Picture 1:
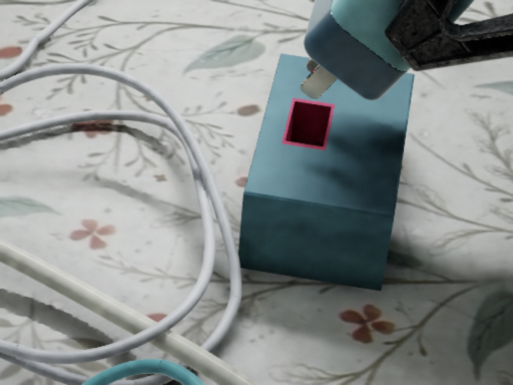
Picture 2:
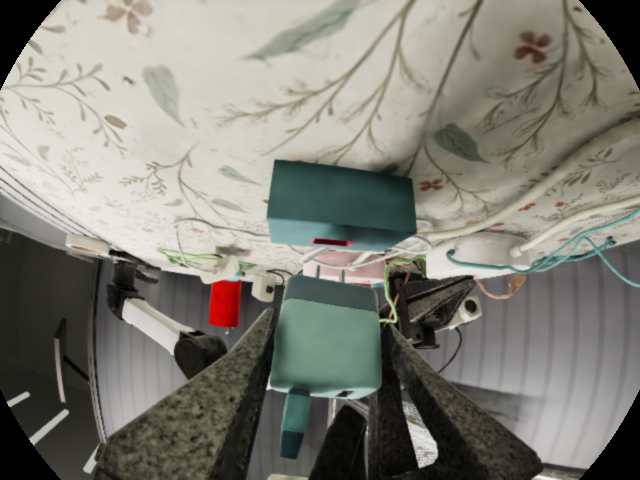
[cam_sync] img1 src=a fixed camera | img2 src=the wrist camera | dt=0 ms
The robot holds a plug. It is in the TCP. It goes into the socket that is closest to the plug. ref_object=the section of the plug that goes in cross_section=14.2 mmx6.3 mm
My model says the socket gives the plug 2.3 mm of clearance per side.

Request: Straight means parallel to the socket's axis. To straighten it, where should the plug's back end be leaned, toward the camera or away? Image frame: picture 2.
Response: It should be leaned away from the camera.
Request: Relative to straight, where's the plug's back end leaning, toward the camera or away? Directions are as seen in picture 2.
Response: It's leaning toward the camera.
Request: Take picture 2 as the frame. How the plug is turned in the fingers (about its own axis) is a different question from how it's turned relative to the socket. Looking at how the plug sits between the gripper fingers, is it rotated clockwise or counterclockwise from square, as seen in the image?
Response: Clockwise
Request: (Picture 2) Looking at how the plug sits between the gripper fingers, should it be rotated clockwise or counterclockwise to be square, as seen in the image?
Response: Counterclockwise
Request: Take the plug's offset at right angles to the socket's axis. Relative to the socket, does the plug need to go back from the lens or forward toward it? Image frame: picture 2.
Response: Forward toward the lens, 1.1 mm.
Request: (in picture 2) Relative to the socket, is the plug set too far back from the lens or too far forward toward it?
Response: Too far back from the lens, 1.1 mm.
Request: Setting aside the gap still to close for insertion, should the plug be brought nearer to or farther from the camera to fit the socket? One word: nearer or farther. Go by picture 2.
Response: nearer
